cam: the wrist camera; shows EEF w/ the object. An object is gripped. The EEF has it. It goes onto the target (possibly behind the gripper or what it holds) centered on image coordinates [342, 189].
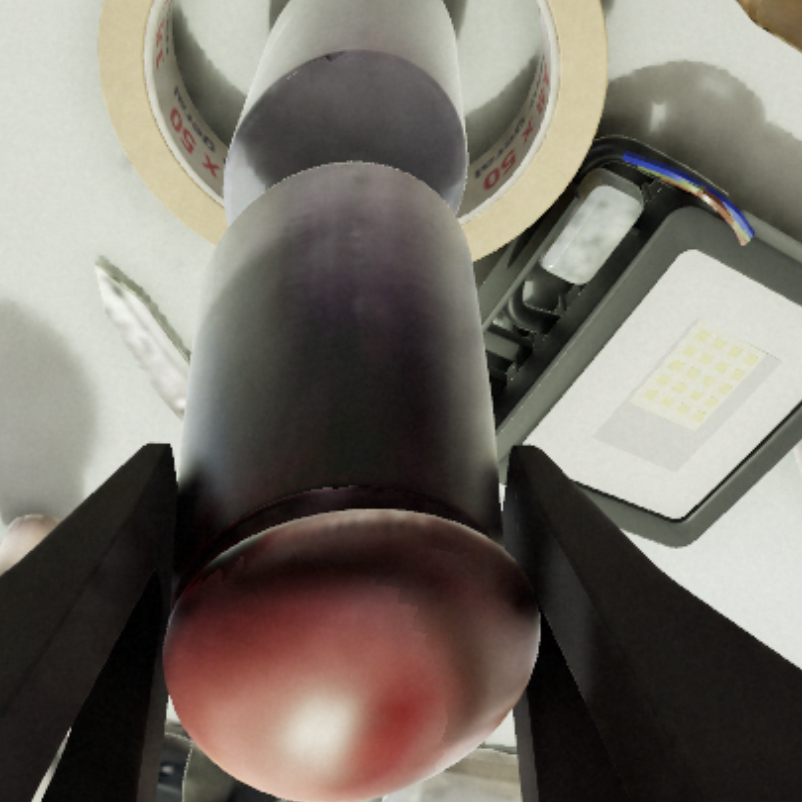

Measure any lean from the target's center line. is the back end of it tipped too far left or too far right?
right
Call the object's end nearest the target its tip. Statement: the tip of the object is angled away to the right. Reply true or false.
false
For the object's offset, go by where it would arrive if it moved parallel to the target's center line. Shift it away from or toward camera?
Toward
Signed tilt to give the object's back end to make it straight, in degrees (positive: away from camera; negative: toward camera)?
+3.8°
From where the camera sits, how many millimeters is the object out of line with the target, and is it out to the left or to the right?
0.8 mm, to the right
